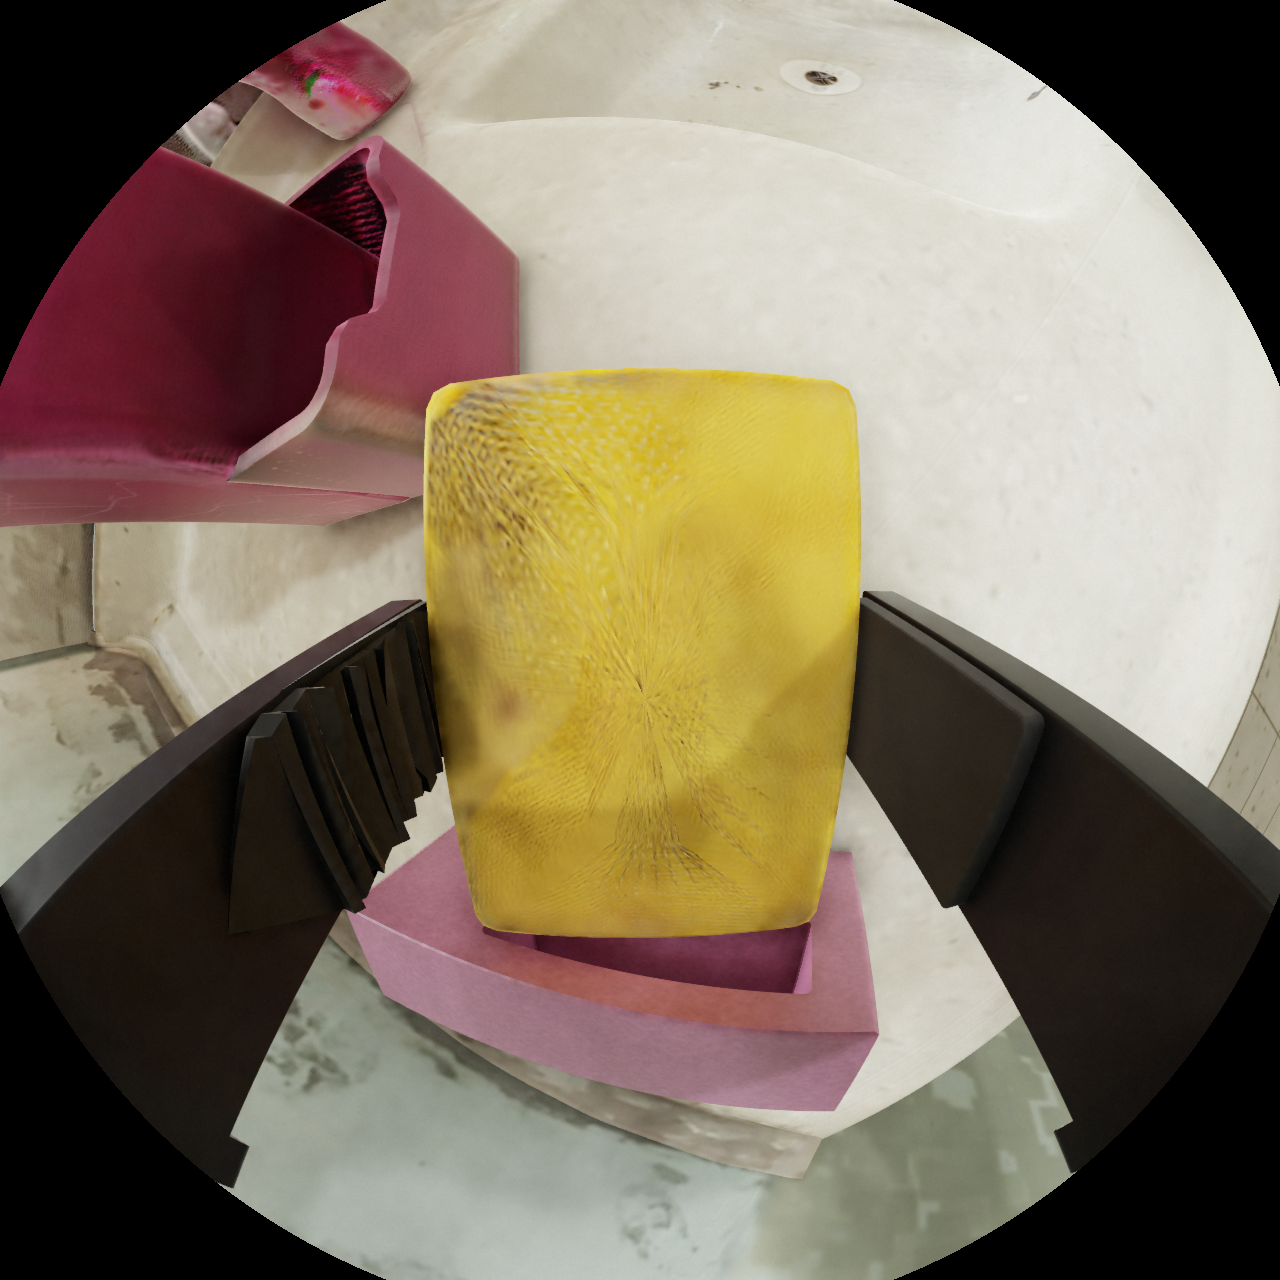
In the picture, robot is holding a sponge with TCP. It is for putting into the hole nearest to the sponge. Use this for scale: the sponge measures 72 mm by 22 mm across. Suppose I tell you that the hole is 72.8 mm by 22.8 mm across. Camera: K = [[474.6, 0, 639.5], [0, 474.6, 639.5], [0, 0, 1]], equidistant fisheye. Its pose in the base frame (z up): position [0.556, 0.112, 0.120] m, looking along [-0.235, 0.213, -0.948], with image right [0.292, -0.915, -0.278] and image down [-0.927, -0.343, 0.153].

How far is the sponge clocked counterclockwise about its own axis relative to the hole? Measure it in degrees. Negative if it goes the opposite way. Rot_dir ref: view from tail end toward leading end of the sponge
16
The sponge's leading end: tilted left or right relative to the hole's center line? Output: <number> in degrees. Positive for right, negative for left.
0
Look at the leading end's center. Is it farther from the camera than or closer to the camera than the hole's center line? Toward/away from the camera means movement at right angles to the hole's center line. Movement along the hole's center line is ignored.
Farther
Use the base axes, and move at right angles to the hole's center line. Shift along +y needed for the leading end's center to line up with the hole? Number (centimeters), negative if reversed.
-0.12
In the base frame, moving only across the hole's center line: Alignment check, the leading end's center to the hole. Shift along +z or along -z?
+z
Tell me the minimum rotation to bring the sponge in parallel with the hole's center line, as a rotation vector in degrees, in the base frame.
[0, 1, 1]
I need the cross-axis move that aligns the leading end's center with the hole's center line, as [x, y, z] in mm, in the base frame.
[0.4, -1.2, 4.7]
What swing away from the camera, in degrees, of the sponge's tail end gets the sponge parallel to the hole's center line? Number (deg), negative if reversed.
1
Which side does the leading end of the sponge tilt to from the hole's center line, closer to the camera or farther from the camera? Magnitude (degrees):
1 degree farther
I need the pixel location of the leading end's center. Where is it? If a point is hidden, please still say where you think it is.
(646, 907)
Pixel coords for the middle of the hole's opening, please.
(646, 938)
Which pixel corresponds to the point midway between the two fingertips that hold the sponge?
(644, 674)
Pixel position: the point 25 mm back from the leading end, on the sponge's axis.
(645, 815)
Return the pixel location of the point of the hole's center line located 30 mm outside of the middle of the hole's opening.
(644, 829)
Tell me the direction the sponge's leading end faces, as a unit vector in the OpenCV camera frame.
[0.01, 0.98, 0.17]
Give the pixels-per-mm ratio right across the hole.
4.5
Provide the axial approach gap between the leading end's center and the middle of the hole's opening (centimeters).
0.54
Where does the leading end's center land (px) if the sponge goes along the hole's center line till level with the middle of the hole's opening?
(646, 923)
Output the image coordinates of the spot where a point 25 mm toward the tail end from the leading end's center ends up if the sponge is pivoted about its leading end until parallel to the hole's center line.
(644, 814)
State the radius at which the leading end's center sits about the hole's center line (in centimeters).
0.49
